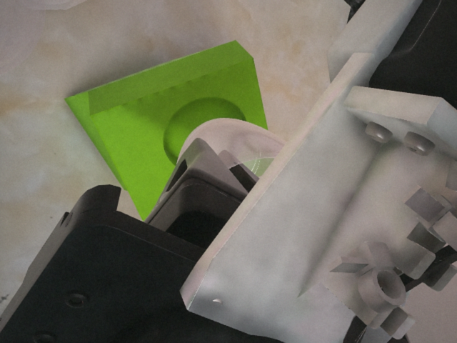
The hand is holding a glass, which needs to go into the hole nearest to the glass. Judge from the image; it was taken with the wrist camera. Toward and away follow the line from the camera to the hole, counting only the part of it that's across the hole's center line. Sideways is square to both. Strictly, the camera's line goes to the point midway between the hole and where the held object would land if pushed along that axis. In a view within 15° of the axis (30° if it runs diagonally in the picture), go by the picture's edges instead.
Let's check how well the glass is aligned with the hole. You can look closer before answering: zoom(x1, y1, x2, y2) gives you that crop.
zoom(130, 70, 290, 230)
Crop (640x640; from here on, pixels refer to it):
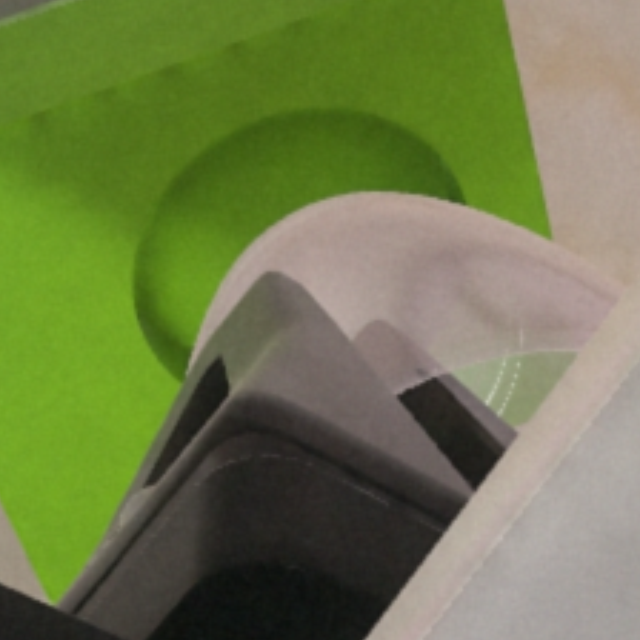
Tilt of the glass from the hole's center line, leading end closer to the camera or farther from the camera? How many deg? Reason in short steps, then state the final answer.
If it were straight, the glass would be seen about 36° from end-on
It's seen about 27° from end-on
Its back end leans 36 - 27 = 9° closer to the camera, so its leading end points farther from the camera
Answer: 9° farther
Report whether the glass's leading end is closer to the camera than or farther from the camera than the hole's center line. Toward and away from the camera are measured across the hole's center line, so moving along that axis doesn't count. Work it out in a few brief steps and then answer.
Leading end at (362, 342), hole at (306, 269)
Gap along the axis ≈ 31.0 mm
Pushed straight in, it lands at (309, 244)
Its miss has a component of 20.6 px closer to the camera
Scale that way ≈ 5.17 px/mm
Offset = 20.6 / 5.17 = 4.0 mm
Answer: closer
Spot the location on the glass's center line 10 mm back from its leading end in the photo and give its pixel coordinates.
(377, 370)
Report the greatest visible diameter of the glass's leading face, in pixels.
324
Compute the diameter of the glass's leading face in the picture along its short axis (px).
287
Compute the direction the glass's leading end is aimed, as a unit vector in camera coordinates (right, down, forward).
[-0.23, -0.43, 0.87]
